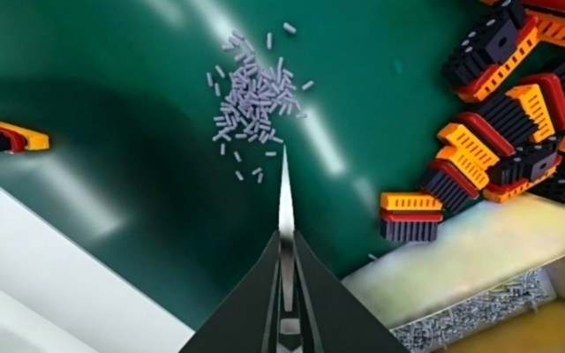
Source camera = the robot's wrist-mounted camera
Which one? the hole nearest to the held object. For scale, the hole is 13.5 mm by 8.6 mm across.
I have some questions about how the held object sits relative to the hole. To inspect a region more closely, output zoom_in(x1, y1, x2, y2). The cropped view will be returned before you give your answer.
zoom_in(230, 253, 330, 353)
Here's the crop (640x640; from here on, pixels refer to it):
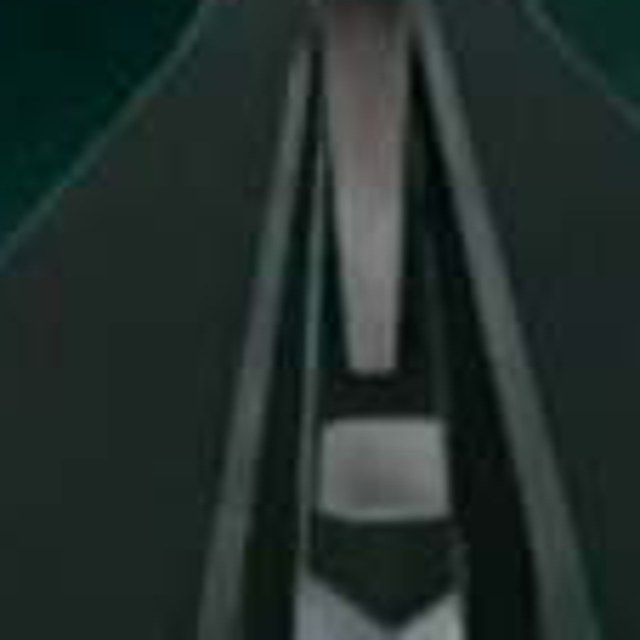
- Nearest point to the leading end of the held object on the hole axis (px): (389, 444)
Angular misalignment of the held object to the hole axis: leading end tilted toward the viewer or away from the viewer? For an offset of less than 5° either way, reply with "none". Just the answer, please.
none
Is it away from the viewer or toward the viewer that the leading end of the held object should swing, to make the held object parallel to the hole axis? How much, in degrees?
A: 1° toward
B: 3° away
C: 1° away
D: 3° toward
D
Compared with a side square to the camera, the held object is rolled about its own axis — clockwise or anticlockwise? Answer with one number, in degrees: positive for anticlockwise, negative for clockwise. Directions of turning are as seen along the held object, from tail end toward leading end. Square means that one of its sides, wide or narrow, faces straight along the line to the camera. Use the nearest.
0
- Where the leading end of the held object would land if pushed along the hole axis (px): (374, 385)
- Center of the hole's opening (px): (391, 466)
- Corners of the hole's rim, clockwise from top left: (331, 425), (451, 422), (456, 510), (328, 512)
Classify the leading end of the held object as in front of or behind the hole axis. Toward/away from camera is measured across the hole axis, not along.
Behind
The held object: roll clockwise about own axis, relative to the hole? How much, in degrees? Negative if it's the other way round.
-1
